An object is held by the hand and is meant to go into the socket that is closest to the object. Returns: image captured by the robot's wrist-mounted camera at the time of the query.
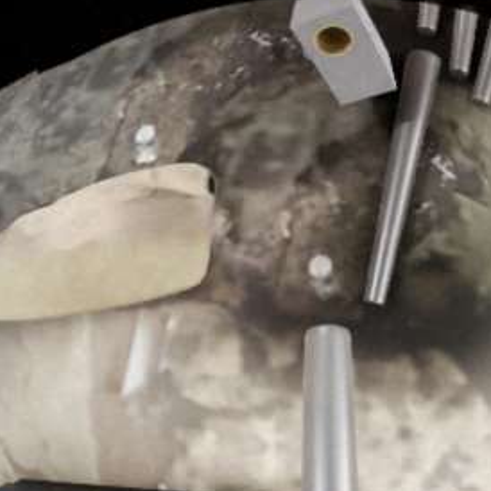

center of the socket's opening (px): [333, 40]
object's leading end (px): [327, 331]
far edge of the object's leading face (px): [327, 340]
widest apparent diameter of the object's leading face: 46 px
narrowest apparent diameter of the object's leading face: 17 px
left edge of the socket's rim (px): [315, 40]
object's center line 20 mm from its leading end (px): [328, 415]
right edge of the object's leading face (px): [350, 331]
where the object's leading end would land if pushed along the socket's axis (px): [329, 58]
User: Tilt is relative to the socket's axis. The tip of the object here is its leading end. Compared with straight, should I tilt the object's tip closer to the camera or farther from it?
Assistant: Farther from the camera.
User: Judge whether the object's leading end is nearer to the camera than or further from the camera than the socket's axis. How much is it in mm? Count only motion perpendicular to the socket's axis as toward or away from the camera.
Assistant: 9.3 mm further
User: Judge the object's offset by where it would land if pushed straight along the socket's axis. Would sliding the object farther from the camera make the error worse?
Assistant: Yes
